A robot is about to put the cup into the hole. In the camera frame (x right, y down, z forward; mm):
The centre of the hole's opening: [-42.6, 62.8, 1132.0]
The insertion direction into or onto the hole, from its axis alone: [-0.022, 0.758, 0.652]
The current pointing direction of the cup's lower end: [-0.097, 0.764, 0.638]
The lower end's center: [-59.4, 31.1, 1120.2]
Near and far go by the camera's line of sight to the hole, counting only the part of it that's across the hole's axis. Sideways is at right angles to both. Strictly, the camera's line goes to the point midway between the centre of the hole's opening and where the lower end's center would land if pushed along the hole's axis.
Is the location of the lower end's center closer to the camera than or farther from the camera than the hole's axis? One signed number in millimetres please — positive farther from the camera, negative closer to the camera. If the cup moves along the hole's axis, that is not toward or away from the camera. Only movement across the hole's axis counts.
12

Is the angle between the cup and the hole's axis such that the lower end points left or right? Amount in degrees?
Left, 4 deg

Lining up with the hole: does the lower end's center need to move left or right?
Right

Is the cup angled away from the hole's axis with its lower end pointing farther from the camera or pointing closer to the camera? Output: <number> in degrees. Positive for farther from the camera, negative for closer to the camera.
-1
